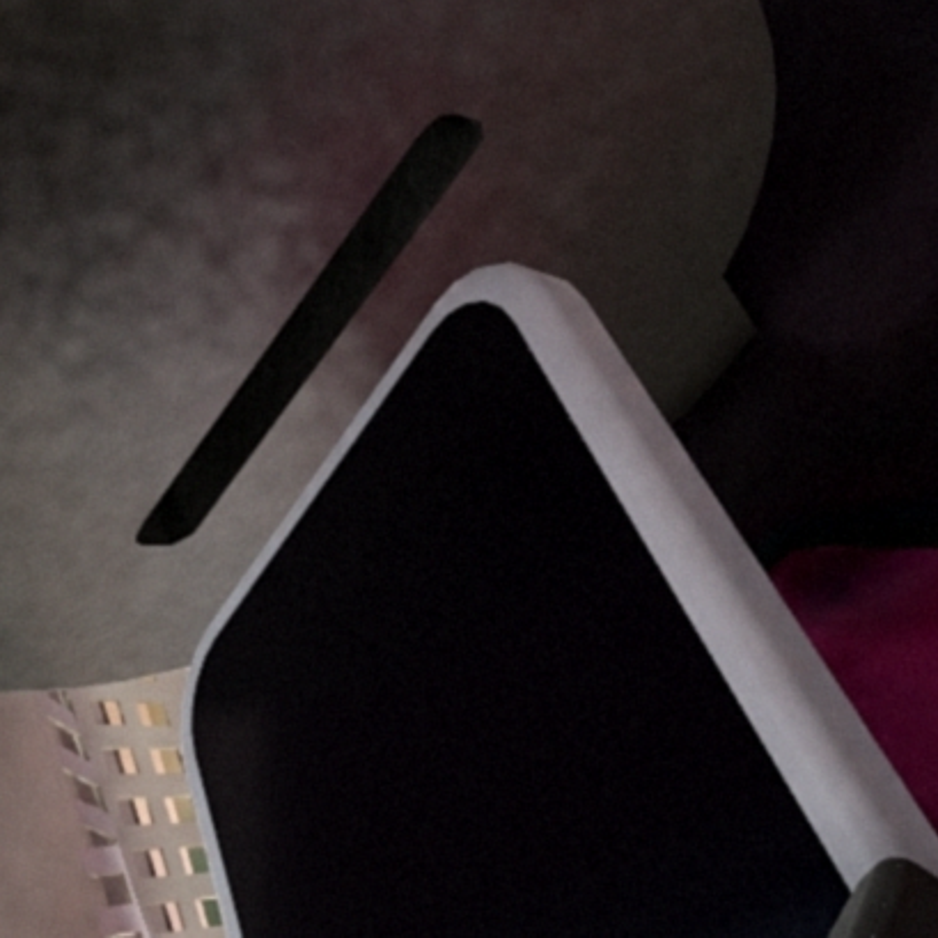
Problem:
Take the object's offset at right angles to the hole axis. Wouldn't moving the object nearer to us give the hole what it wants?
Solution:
No
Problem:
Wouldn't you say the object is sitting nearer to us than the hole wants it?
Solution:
Yes
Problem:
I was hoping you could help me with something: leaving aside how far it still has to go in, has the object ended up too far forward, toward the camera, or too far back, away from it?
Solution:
forward
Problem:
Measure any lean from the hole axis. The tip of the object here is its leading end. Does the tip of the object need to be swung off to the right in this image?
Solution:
No.
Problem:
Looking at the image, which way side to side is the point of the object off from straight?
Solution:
Right
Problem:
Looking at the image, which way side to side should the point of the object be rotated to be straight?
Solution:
Left
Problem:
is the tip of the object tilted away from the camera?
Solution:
yes
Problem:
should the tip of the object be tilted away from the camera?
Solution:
no
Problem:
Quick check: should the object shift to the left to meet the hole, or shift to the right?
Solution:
It should shift to the right.
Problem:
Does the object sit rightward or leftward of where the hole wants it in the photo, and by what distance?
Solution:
Leftward, 3.3 mm
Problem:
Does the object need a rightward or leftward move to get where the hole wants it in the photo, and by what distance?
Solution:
Rightward, 3.3 mm
